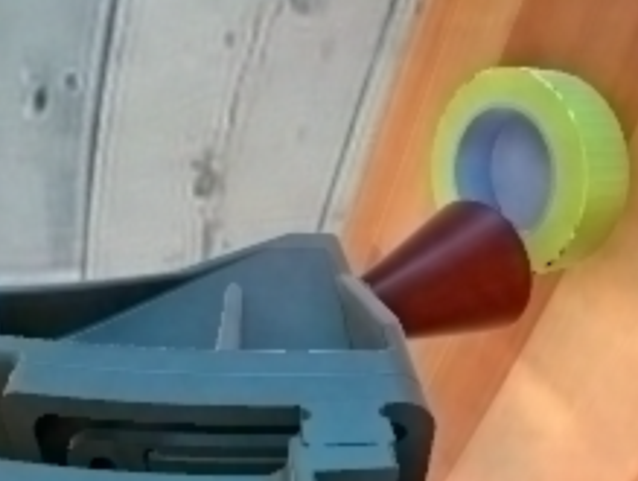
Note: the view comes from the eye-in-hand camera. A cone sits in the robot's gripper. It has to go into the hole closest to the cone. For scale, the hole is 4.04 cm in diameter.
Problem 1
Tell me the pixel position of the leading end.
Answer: [477, 265]

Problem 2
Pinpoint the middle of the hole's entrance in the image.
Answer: [499, 173]

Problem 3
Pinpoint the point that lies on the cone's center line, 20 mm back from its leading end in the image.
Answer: [428, 286]

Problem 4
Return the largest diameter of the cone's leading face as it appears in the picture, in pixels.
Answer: 137

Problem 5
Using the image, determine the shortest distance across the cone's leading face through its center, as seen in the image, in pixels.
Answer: 99

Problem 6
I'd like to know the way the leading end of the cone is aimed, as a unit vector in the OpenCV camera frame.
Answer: [0.69, -0.12, 0.71]

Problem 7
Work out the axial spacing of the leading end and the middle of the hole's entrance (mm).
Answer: 17

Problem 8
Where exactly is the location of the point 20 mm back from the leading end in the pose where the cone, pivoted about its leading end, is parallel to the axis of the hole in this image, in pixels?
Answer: [423, 275]

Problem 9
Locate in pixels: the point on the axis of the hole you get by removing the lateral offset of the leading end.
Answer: [460, 175]

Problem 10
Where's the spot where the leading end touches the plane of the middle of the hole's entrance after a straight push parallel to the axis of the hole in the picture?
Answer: [517, 258]

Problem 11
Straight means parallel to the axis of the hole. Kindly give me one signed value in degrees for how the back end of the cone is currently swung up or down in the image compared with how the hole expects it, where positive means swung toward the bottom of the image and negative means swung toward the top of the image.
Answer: +9°

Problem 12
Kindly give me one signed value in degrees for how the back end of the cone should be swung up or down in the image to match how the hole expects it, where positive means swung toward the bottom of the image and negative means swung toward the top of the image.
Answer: -9°

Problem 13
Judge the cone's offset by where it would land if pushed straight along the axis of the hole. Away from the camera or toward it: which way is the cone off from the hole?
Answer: toward

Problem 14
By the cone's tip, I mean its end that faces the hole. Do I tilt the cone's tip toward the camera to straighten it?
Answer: Yes.

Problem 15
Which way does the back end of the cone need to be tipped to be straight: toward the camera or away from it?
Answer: The back end needs to be tipped away from the camera.

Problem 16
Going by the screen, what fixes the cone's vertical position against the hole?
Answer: Bring it higher

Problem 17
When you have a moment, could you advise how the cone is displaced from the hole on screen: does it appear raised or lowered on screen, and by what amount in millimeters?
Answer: Lowered, 26 mm
